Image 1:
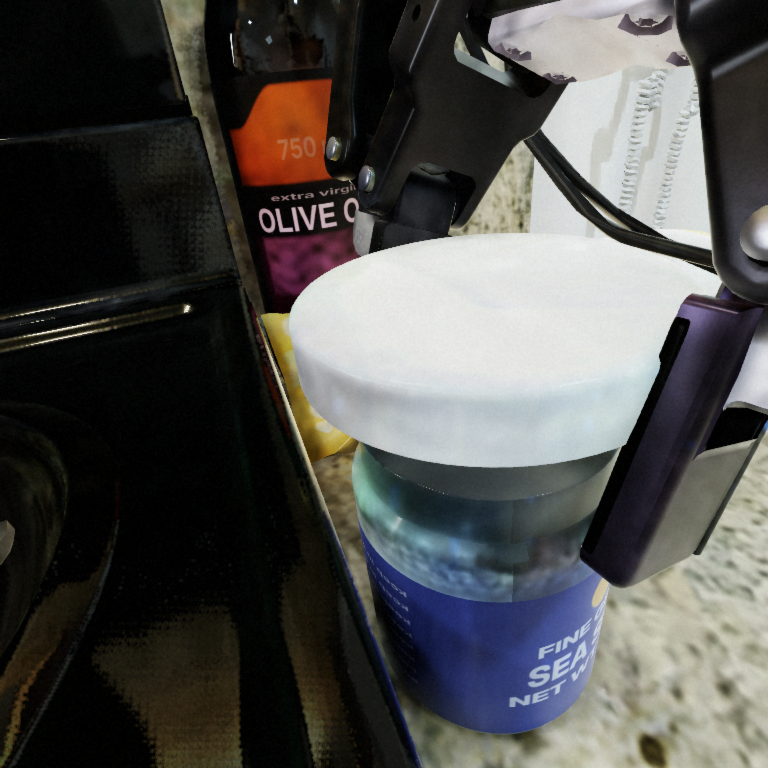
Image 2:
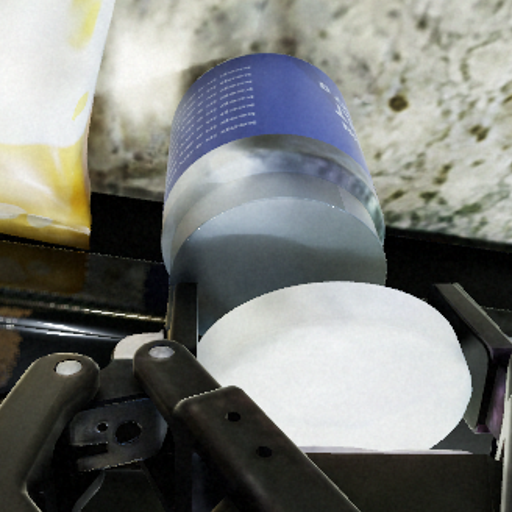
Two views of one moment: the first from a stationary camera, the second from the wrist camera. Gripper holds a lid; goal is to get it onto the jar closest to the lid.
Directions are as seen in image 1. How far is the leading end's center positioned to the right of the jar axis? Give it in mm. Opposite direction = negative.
-0.3
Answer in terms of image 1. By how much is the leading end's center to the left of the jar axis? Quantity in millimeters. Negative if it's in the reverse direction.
+0.3
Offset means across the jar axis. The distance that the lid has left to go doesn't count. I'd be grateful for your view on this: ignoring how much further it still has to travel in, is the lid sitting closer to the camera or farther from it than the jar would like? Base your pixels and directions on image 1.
closer
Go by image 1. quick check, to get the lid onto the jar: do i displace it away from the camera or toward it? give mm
away from the camera, 13.3 mm
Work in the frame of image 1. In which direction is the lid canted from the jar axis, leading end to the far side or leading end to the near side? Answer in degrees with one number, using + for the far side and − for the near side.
+1
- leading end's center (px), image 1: [481, 343]
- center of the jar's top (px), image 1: [482, 403]
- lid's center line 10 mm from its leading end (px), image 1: [481, 290]
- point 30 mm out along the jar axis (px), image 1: [484, 275]
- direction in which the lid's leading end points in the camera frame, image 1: [0.11, 0.85, 0.52]
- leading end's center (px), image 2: [320, 373]
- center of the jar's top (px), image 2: [276, 286]
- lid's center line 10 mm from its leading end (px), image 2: [327, 408]
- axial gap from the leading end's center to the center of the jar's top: 22.0 mm
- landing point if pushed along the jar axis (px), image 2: [308, 309]
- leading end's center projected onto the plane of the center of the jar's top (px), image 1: [480, 439]
